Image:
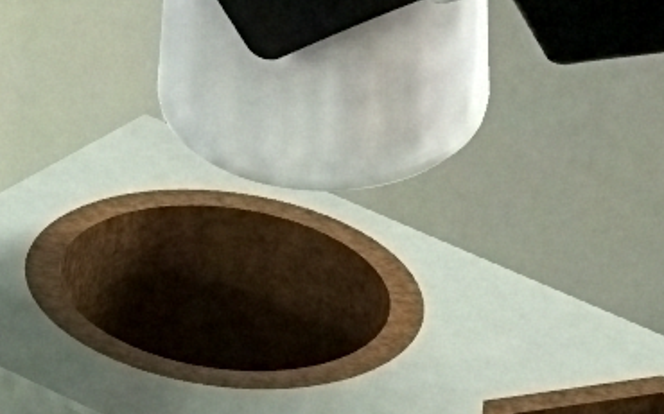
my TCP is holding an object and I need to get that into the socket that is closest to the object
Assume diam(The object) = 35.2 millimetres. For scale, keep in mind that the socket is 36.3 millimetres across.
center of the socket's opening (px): (224, 285)
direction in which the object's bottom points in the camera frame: [0.01, 0.78, 0.62]
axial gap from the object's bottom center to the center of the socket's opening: 22 mm
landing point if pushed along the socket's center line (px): (296, 287)
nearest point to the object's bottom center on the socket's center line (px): (249, 106)
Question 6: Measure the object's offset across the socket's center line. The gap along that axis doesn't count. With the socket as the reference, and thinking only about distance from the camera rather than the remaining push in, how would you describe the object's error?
Further from the camera than the target
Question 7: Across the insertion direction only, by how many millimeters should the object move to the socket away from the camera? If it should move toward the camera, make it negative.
-2 mm
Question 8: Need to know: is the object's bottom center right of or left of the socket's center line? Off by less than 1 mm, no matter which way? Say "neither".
right
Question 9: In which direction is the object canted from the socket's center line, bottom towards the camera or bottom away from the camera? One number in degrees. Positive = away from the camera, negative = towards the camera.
6.3
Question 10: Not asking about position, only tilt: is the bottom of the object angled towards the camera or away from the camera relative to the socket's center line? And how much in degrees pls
away, 6.3 deg
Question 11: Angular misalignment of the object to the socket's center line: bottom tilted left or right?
right
